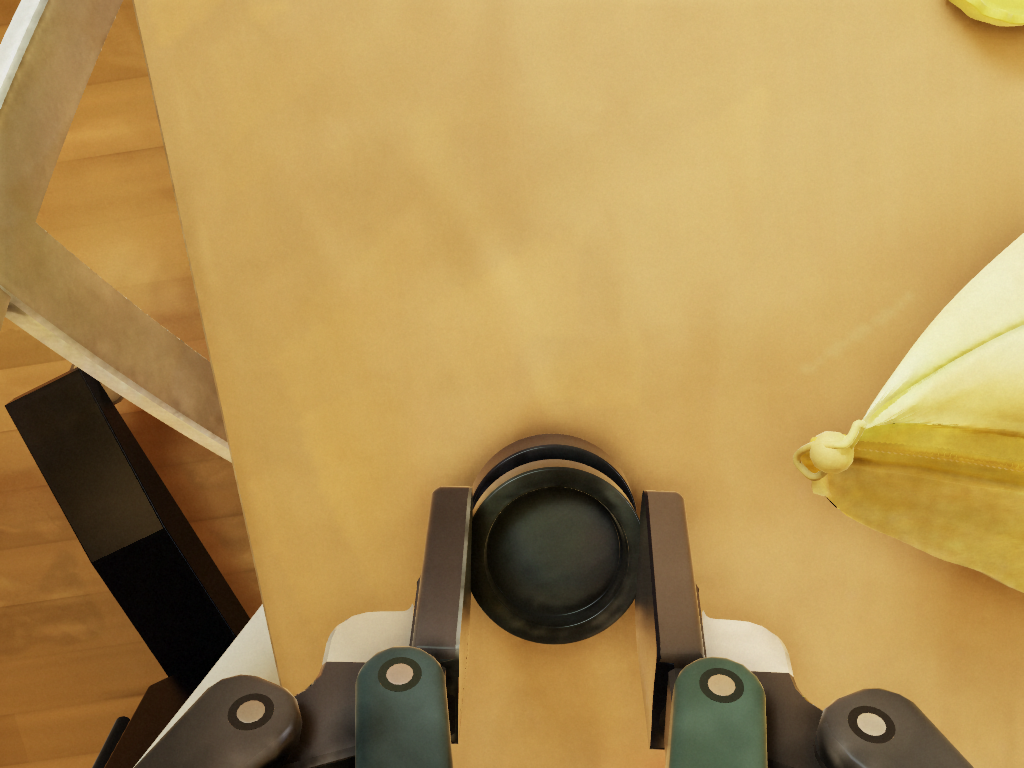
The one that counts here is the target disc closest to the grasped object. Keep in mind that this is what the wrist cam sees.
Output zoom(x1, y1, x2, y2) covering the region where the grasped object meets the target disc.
zoom(430, 350, 760, 680)
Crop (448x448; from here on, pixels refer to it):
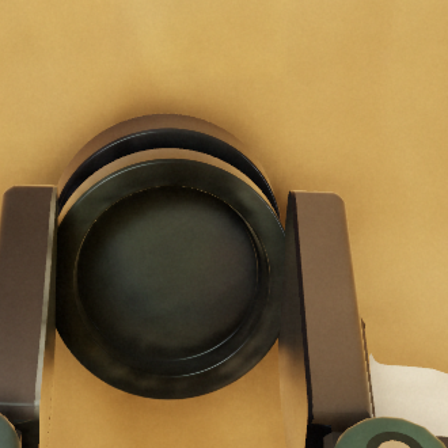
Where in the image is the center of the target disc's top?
[166, 240]
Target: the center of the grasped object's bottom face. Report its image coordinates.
[167, 265]
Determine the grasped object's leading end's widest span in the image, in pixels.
240 px
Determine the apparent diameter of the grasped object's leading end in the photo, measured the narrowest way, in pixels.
232 px
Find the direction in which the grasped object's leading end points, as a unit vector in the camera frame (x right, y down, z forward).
[-0.02, -0.13, 0.99]
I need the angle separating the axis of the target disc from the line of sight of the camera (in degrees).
23°
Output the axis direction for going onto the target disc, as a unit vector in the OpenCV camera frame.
[-0.02, -0.26, 0.96]
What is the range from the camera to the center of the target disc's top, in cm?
19.6 cm
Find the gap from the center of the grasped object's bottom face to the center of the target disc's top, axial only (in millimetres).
6.4 mm
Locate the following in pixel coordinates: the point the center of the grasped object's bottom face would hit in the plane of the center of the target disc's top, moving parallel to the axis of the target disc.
[164, 245]
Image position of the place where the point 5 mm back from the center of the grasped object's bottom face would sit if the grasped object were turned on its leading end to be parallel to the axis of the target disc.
[169, 281]
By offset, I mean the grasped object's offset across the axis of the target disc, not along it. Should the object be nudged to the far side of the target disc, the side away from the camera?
No
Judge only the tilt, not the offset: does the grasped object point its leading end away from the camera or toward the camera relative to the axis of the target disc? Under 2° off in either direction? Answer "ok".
Away
